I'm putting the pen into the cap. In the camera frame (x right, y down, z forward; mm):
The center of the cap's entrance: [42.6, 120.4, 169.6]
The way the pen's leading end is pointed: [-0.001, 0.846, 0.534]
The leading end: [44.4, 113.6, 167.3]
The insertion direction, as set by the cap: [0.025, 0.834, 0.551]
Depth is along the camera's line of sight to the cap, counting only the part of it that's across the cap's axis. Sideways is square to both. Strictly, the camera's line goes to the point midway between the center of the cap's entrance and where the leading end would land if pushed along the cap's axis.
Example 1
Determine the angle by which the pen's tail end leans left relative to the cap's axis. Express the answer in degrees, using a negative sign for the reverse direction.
-1
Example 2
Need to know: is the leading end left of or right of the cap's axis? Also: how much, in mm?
right, 0.9 mm
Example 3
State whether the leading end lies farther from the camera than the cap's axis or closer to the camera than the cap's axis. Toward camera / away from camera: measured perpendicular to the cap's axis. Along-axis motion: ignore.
farther
